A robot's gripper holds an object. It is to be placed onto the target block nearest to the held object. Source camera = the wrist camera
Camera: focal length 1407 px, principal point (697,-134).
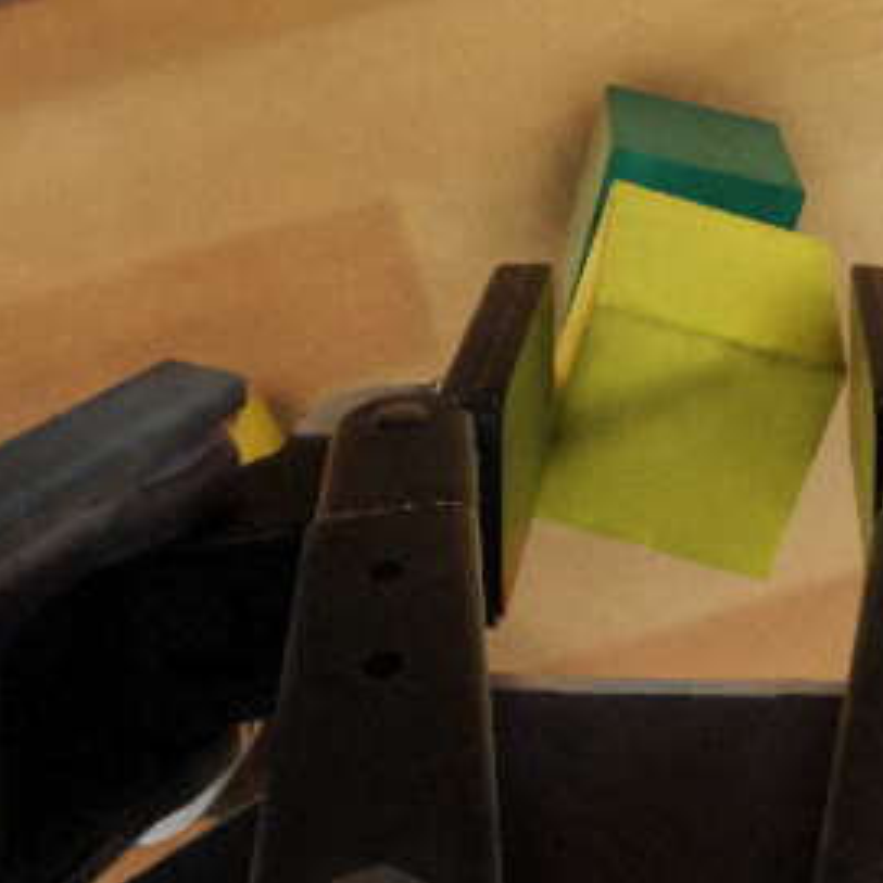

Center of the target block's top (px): (684,264)
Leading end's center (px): (689,304)
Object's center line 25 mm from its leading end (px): (683,424)
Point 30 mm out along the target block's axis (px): (702,373)
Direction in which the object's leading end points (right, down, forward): [0.02, -0.24, 0.97]
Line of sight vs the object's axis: 31°
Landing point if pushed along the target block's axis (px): (678,244)
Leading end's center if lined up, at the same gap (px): (694,326)

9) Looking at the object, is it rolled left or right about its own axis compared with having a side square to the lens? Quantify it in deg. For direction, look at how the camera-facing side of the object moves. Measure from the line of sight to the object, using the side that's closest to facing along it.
Right, 15°

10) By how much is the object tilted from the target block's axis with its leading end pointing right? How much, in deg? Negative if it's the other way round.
7

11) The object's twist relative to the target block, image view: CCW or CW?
CW

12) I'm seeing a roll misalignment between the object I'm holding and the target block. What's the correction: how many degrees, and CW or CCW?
2° CCW

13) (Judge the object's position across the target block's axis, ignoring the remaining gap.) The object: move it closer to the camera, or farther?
Farther

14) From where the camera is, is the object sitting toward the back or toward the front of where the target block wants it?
front

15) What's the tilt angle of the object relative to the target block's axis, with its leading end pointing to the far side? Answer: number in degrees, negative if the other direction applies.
-3

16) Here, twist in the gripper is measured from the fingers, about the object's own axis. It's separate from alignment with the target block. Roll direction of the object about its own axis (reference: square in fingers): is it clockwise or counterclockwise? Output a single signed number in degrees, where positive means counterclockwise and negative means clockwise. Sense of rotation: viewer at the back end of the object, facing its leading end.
-18
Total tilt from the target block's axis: 7°
